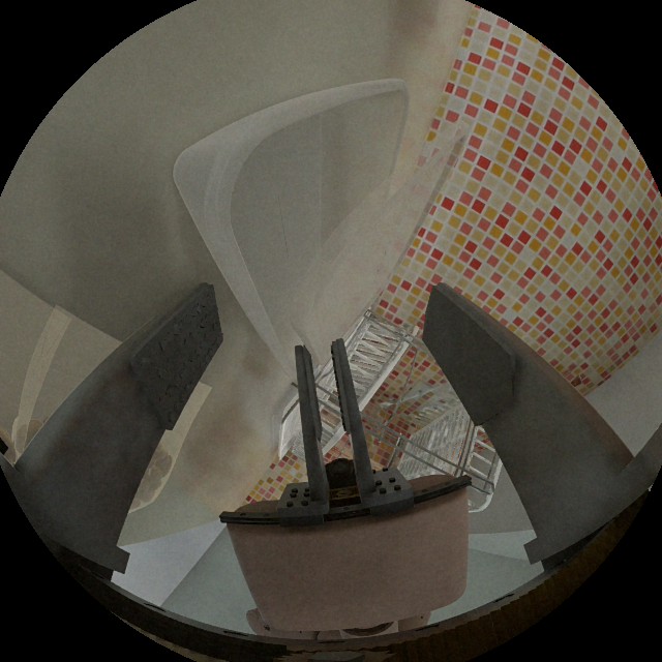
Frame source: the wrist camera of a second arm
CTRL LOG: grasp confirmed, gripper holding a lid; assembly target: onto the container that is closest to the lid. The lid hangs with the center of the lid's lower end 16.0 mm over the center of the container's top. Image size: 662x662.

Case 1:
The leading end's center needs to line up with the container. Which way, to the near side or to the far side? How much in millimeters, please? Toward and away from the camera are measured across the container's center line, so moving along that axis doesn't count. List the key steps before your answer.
Leading end at (374, 271), container at (341, 257)
Gap along the axis ≈ 16.0 mm
Pushed straight on, it lands at (350, 259)
Its miss has a component of 9.3 px to the far side
Scale that way ≈ 0.46 px/mm
Offset = 9.3 / 0.46 = 20.2 mm
Final answer: Near side, 20.2 mm

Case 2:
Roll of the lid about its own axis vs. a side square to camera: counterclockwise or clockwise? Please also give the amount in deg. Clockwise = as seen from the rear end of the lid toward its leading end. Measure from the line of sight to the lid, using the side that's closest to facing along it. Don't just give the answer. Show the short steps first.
Across its leading end, its midline runs from (309, 352) to (421, 214)
Square to the camera, that would run from (319, 350) to (429, 193)
So it's rolled about 27° clockwise
Final answer: Clockwise, 27°

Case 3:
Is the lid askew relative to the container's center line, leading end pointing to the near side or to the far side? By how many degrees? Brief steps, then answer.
If it were straight, the lid would be seen about 82° from end-on
It's seen about 83° from end-on
Its rear end leans 83 - 82 = 1° to the far side, so its leading end points to the near side
Final answer: Near side, 1°

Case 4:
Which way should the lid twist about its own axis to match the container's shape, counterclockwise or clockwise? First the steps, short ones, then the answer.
Across its leading end, its midline runs from (309, 352) to (421, 214)
Matched to the container, that would run from (309, 349) to (416, 222)
So it's rolled about 9° counterclockwise
Final answer: Clockwise
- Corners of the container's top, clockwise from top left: (175, 161), (417, 78), (367, 275), (293, 383)
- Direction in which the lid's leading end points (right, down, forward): [-0.79, -0.60, 0.13]
